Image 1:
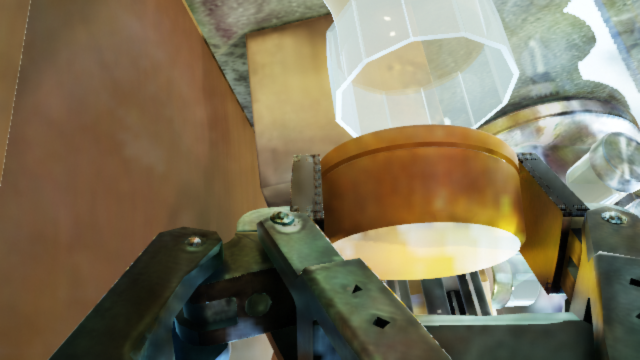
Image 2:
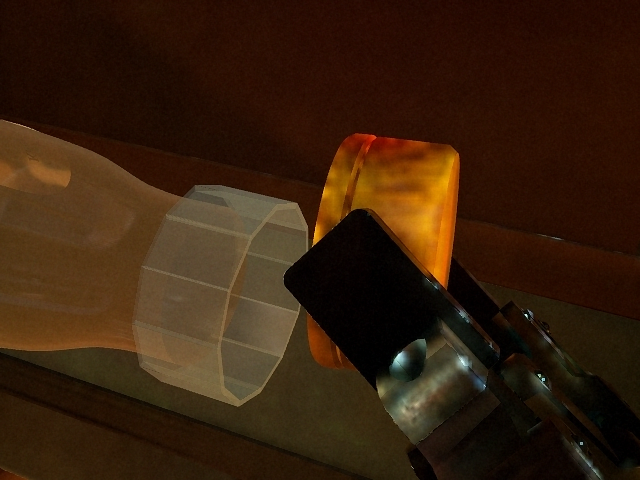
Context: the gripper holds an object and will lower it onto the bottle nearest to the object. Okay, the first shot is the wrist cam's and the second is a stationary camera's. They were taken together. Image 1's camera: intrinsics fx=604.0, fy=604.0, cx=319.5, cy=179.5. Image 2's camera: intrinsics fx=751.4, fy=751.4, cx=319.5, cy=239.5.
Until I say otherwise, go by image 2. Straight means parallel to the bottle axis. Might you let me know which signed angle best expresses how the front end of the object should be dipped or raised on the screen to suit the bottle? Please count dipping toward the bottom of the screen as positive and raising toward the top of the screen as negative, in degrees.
-6°
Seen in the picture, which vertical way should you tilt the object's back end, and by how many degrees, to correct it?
Down, 6°
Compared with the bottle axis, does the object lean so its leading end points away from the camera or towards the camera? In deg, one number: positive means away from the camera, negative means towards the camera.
-5
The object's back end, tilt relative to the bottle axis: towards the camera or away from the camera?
Away
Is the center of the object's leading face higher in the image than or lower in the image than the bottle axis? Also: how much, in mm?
15.8 mm higher
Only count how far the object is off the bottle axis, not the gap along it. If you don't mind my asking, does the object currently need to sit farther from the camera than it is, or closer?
closer
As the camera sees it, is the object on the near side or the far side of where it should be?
the far side
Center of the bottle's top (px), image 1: (425, 98)
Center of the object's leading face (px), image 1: (413, 171)
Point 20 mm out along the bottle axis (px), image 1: (442, 163)
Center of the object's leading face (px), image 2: (338, 249)
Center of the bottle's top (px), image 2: (269, 303)
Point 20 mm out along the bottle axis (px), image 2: (351, 326)
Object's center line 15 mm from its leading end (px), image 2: (404, 258)
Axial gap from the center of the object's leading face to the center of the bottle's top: 12.5 mm
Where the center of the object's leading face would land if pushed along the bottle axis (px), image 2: (288, 236)
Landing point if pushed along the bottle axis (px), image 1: (404, 133)
